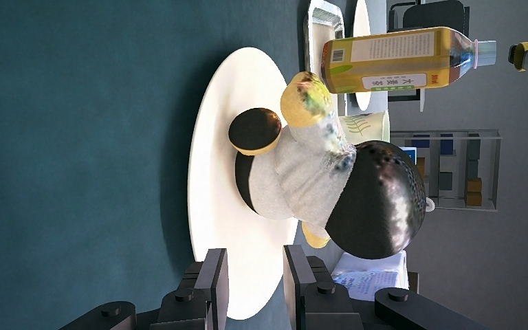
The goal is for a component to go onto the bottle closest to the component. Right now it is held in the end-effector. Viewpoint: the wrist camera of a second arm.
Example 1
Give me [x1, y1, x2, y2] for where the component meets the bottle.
[428, 10, 528, 110]
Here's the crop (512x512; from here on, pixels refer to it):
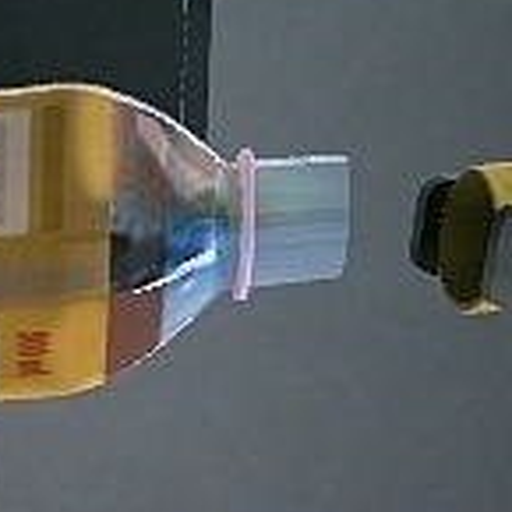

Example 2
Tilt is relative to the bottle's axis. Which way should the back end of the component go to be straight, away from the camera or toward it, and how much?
Toward the camera, 13 degrees.

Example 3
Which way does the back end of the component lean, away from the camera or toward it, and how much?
Away from the camera, 13 degrees.

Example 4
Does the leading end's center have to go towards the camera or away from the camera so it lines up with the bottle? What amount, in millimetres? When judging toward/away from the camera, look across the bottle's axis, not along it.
Can't tell exactly from this view: somewhere between 12.0 mm towards and 14.0 mm away. I'd look again from closer, or from another side.

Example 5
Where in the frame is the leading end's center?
(467, 240)

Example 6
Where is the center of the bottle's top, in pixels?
(342, 216)

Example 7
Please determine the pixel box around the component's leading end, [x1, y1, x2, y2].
[437, 166, 499, 313]

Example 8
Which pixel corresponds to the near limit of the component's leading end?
(499, 238)

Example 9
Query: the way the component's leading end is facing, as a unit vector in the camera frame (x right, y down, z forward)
[-0.98, 0.05, 0.19]

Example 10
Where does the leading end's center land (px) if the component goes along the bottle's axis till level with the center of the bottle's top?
(339, 250)

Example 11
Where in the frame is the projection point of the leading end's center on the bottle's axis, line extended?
(470, 205)

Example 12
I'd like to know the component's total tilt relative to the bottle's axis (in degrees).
13°
